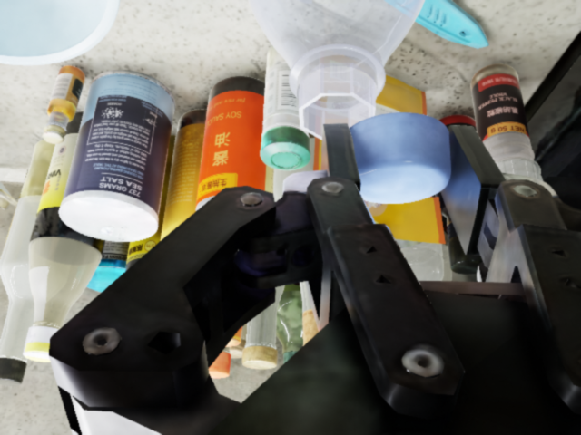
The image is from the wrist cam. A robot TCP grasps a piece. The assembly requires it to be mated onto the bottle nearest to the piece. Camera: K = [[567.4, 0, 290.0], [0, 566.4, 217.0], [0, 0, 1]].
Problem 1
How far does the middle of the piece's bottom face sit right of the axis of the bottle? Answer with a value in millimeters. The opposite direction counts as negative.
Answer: 17.8

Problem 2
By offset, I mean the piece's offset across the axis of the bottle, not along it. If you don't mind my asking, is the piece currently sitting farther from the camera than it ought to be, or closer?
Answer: closer

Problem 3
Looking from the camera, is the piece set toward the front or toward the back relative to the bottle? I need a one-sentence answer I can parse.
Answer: It is set toward the front.

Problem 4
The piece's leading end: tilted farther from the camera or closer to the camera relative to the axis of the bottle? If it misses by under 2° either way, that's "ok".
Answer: closer

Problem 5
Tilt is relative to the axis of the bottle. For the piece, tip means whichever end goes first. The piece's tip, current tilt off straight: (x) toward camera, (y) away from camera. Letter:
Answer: x
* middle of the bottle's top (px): (336, 117)
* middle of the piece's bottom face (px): (394, 139)
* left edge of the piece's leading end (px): (341, 142)
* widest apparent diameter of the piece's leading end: 108 px
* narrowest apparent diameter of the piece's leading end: 51 px
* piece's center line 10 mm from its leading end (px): (396, 169)
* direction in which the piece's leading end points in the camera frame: [0.01, -0.93, 0.36]
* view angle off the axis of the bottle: 52.2°
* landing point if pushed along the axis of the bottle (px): (391, 99)
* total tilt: 7.0°
